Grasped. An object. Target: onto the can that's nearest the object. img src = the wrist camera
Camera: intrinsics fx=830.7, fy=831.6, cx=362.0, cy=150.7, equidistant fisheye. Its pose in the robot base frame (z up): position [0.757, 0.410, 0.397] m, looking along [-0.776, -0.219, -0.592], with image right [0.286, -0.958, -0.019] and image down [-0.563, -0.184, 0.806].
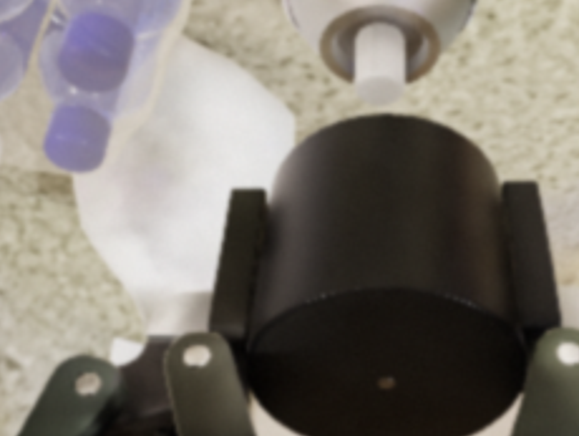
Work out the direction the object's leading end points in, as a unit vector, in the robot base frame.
[-0.25, -0.08, -0.96]
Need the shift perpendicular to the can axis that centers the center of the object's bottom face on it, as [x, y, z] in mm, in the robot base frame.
[5.3, 3.5, 0.0]
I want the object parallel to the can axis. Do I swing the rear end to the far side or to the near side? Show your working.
If it were straight, the object would be seen about 58° from end-on
It's seen about 42° from end-on
Its rear end leans 58 - 42 = 16° to the near side, so its leading end points to the far side
=> Far side
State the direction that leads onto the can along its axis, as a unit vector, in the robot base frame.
[0.00, 0.00, -1.00]
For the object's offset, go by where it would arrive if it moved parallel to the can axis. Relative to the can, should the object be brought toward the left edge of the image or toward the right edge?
It should be brought toward the left edge.
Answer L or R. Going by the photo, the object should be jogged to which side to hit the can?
L
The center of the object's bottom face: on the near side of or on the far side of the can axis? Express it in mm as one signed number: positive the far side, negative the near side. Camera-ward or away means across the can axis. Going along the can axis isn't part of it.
6.1
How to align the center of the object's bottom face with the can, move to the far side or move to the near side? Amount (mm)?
Near side, 6.1 mm
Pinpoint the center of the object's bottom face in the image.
[386, 207]
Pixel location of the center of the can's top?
[379, 92]
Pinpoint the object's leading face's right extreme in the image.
[502, 208]
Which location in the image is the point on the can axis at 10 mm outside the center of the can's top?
[379, 125]
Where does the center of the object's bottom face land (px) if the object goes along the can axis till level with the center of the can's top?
[386, 108]
